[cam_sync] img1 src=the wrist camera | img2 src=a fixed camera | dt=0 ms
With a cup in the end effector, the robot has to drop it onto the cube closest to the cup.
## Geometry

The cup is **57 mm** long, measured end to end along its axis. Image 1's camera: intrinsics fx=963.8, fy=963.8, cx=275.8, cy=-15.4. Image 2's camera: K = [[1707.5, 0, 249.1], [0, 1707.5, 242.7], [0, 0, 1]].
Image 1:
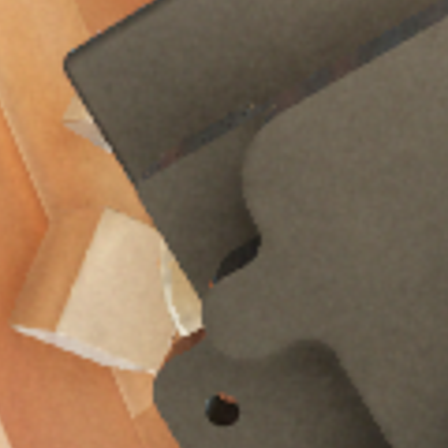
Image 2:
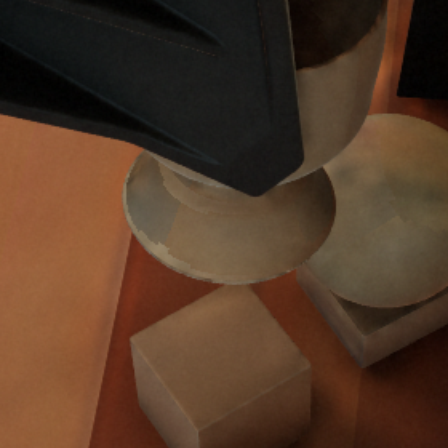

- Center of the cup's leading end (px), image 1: [248, 266]
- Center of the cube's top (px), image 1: [133, 290]
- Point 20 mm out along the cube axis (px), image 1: [176, 292]
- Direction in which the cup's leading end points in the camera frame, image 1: [-0.59, 0.35, 0.73]
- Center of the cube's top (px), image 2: [219, 350]
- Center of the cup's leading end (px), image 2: [228, 205]
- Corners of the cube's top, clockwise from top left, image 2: [127, 335], [242, 274], [312, 366], [195, 432]
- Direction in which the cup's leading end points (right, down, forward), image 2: [-0.07, 0.65, 0.76]
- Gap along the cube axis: 47 mm
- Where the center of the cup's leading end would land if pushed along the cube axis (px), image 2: [234, 333]
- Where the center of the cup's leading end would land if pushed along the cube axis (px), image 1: [134, 266]
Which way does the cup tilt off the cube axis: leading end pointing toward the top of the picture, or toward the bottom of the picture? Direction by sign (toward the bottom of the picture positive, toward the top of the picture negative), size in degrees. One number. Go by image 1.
+8
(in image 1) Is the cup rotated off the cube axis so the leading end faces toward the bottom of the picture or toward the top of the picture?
Down
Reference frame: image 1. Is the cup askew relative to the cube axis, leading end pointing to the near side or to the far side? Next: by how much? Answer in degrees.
Near side, 1°
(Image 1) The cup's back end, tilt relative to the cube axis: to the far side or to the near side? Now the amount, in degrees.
Far side, 1°
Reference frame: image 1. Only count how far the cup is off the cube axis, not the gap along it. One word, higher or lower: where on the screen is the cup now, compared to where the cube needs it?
higher
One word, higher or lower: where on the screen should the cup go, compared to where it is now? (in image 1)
lower
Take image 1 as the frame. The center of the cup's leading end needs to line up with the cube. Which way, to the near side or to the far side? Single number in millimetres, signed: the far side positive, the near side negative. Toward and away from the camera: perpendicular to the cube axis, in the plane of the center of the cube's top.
0
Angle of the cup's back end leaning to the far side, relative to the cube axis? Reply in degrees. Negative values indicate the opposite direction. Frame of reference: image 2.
+5
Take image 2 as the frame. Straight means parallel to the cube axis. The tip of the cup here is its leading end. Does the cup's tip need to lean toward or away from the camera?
It needs to lean away from the camera.
